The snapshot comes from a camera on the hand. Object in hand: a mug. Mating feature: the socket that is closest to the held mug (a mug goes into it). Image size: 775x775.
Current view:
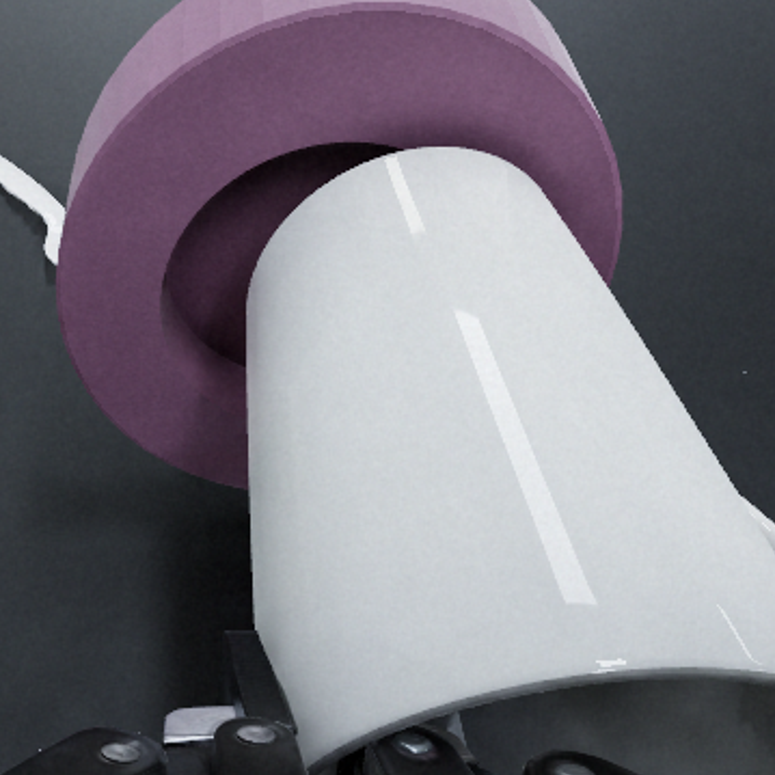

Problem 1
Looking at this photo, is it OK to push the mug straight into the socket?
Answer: Not yet. Swing the mug's tail end 3 degrees left and 4 degrees towards the camera, pivoting on its leading end. Shift the mug 16.7 mm left. Then guide it straight in.

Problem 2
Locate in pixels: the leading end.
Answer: (395, 289)

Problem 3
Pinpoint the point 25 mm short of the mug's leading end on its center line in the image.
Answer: (416, 362)

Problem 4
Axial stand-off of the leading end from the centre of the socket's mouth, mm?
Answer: 3.2 mm

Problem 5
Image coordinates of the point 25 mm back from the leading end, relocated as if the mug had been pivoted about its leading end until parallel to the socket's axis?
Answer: (408, 358)

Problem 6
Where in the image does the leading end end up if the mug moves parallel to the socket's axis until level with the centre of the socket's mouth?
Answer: (394, 281)
